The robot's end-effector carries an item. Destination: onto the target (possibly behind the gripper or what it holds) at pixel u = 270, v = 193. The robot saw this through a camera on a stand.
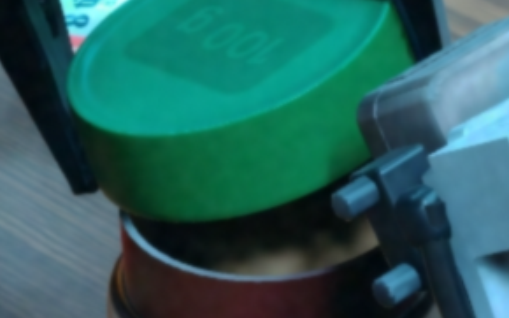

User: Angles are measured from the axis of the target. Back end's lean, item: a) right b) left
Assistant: b
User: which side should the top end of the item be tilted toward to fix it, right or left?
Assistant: right
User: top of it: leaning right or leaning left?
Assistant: left
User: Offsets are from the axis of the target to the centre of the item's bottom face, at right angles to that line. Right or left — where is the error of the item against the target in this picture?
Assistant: Left
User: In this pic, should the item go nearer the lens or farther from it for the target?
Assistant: Nearer
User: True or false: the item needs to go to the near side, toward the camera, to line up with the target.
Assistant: True
